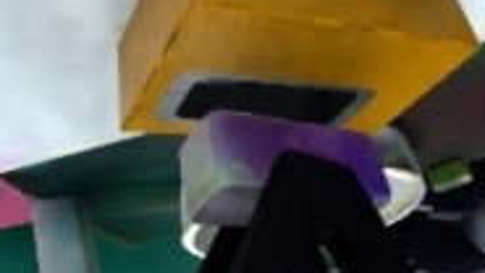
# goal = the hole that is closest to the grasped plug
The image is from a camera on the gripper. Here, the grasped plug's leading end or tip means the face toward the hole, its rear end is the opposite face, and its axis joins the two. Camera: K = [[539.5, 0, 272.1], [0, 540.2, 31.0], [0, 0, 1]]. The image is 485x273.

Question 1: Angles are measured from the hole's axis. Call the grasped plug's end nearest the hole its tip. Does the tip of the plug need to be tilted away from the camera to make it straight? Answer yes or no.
no
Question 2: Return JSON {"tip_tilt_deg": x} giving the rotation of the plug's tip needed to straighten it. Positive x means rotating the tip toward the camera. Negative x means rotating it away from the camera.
{"tip_tilt_deg": 6}
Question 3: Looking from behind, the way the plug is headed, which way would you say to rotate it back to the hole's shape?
Counterclockwise.
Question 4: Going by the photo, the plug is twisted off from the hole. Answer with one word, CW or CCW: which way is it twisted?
CW
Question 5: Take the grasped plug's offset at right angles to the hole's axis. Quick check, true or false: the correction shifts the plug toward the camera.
False
